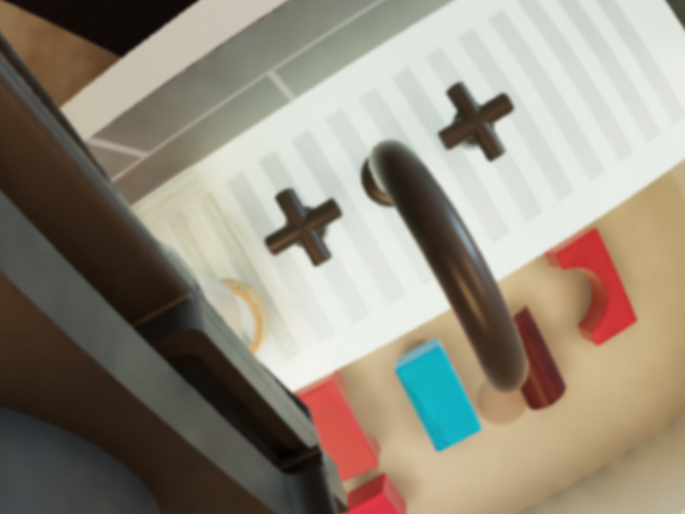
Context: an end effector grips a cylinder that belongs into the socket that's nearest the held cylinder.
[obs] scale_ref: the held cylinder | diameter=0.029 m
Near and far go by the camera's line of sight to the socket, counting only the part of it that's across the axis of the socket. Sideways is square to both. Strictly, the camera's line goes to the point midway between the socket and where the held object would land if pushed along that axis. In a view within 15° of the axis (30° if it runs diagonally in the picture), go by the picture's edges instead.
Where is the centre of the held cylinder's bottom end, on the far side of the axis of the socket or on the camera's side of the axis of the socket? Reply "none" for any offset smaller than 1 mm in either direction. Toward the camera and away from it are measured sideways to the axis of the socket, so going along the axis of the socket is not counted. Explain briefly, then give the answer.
Leading end at [204, 315], socket at [219, 326]
Gap along the axis ≈ 32.8 mm
Pushed straight in, it lands at [228, 304]
Its miss has a component of 18.2 px towards the camera
Scale that way ≈ 2.13 px/mm
Offset = 18.2 / 2.13 = 8.5 mm
Answer: Camera's side
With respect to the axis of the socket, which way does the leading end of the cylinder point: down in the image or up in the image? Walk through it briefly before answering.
Leading end at [204, 315]
10 mm back along its center line: [196, 314]
If it were straight, that would be at [196, 319]
The difference has a component of 3.9 px up in the image
At about 2.68 px/mm, that's 3.9 / 2.68 = 1.5 mm
Its tail end leans asin(1.5 / 10) = 9° that way, so its leading end points down in the image
Answer: Down
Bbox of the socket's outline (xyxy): [185, 289, 254, 361]
